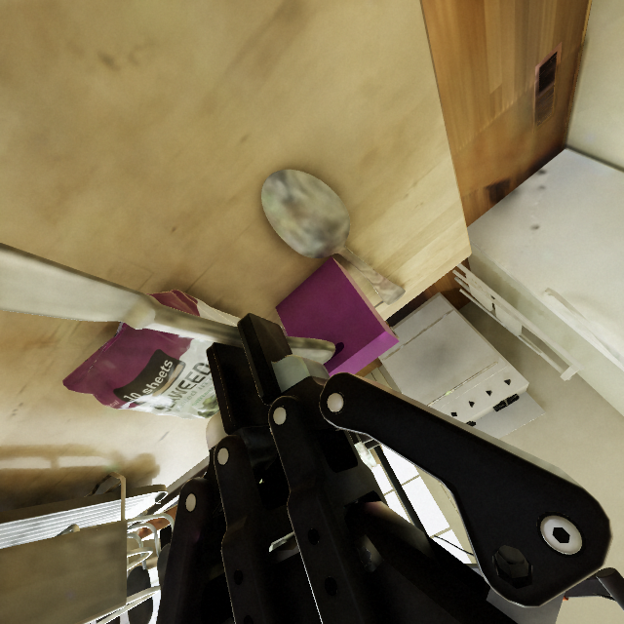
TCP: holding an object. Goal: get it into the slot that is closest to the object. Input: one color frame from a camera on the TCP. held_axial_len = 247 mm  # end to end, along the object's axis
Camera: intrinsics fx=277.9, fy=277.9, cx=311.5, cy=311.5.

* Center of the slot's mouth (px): (328, 355)
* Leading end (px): (327, 358)
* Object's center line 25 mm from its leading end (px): (306, 353)
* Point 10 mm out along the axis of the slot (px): (320, 352)
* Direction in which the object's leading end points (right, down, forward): [0.53, 0.25, 0.81]
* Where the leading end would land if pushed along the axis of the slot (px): (328, 358)

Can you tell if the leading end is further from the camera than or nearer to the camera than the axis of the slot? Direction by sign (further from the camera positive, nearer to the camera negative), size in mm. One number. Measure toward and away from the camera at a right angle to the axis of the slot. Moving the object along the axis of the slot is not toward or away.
-1

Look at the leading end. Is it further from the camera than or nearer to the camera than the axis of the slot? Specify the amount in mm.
Nearer, 1 mm

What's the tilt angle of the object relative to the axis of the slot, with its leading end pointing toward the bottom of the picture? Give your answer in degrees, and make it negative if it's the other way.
-3

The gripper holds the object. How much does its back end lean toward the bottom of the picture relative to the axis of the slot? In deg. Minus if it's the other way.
3

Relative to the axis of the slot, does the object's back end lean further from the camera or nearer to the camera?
Nearer

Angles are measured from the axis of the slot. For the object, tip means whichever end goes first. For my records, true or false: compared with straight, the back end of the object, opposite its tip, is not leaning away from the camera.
True
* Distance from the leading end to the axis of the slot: 2 mm
